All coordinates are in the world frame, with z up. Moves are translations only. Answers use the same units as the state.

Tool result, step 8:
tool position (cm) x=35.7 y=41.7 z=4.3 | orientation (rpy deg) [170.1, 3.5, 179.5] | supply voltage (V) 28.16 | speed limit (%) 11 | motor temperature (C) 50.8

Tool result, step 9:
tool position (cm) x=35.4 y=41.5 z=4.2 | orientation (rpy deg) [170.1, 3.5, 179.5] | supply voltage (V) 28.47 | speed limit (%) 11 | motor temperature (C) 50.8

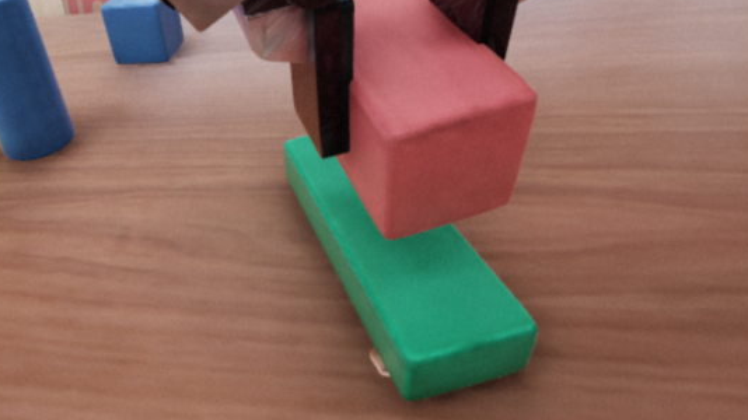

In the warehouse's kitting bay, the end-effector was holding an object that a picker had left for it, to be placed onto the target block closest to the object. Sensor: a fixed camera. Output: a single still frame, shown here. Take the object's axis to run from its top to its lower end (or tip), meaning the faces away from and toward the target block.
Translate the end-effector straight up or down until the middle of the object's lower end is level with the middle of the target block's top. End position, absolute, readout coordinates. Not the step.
x=35.4 y=41.5 z=2.4
